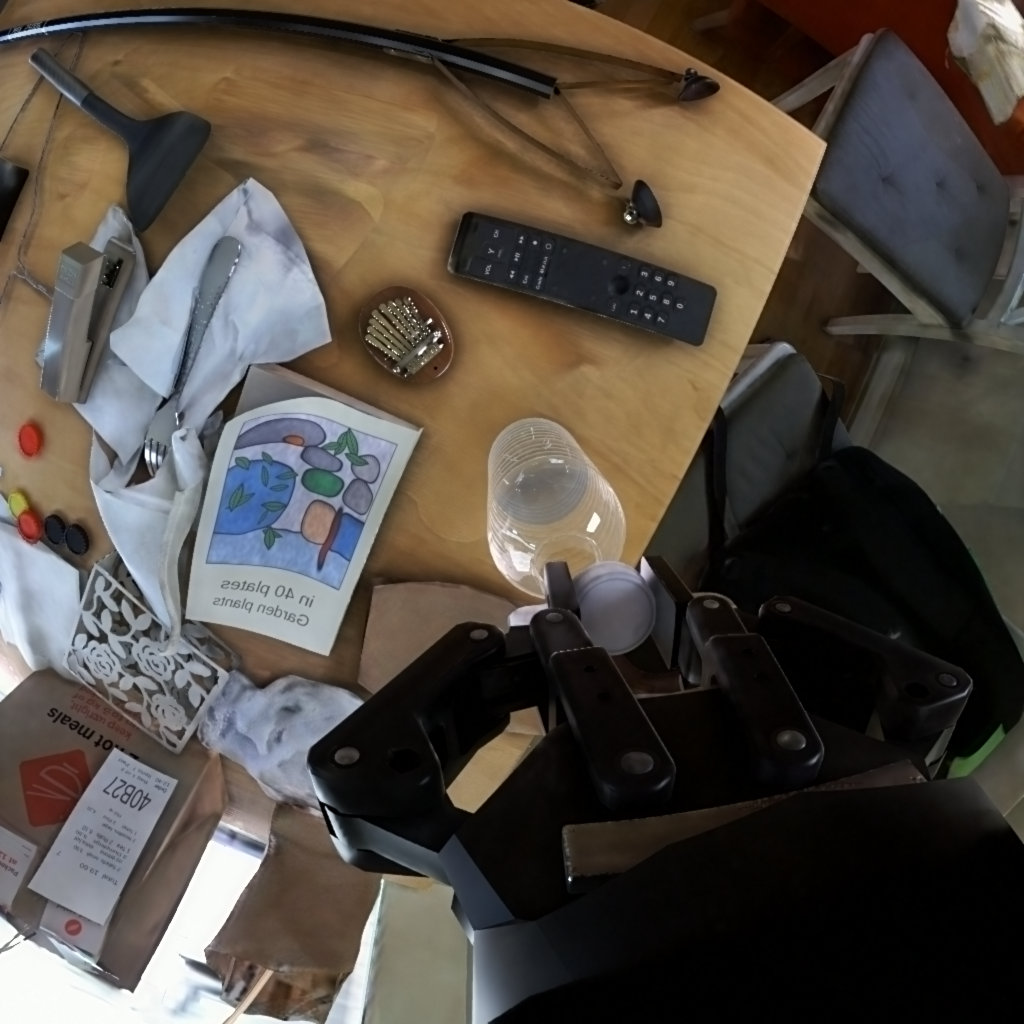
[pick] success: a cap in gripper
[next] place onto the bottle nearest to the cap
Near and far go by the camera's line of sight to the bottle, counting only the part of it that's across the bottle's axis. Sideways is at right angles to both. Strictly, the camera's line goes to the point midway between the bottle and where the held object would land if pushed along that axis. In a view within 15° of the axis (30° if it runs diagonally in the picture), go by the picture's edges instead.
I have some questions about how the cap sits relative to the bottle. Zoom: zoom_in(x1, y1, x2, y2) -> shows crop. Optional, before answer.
zoom_in(470, 460, 690, 680)
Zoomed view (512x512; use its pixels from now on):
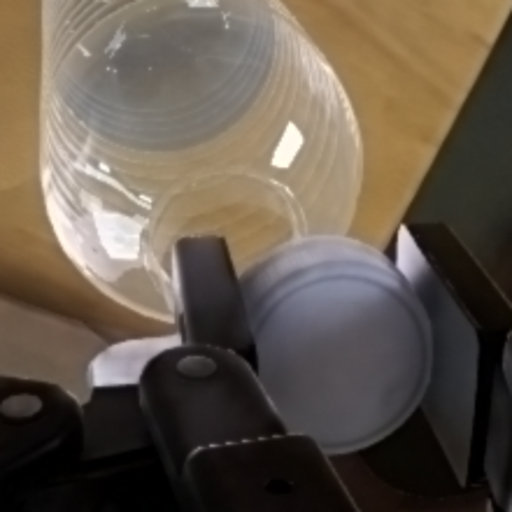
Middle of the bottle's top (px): (226, 246)
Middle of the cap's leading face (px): (318, 334)
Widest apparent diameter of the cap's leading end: 205 px
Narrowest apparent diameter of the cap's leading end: 188 px
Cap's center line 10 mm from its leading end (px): (332, 358)
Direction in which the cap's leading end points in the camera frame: [-0.01, -0.15, 0.99]
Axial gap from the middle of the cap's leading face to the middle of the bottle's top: 35.6 mm
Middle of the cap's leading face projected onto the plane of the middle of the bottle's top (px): (275, 231)

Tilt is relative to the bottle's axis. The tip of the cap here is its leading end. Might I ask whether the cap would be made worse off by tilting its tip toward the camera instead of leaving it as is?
No
